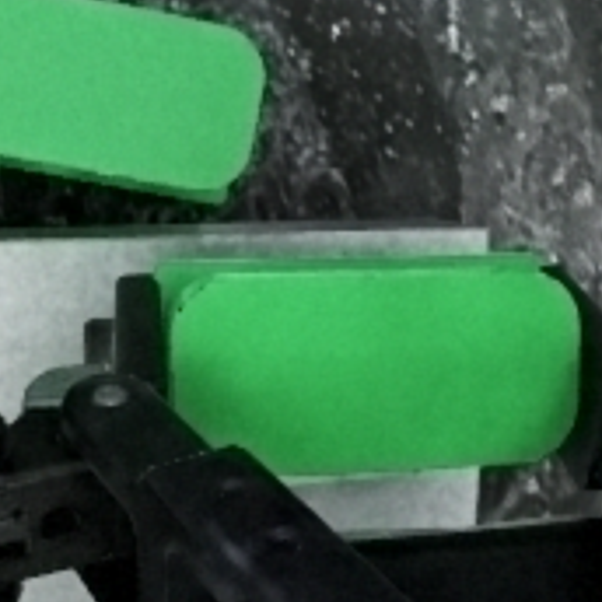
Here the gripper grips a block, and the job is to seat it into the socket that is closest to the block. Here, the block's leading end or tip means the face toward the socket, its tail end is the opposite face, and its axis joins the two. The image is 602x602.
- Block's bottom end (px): [335, 346]
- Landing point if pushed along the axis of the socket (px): [322, 339]
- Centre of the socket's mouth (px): [264, 401]
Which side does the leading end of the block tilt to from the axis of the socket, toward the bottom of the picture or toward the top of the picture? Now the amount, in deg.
Down, 5°
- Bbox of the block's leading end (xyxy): [153, 253, 504, 439]
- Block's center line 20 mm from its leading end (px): [358, 359]
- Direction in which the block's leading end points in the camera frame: [0.02, 0.00, 1.00]
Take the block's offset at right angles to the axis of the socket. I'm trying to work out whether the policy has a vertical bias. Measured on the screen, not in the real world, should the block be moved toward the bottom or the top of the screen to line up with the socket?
Bottom
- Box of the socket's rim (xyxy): [83, 304, 431, 498]
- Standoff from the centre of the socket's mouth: 7 mm
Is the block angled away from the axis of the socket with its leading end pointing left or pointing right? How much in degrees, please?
Right, 8°
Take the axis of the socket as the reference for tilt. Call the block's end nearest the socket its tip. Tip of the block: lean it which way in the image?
Left
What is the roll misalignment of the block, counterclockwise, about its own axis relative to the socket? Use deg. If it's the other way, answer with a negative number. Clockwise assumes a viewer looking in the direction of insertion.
0
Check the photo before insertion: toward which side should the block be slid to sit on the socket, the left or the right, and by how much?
The left, 11 mm
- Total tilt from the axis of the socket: 10°
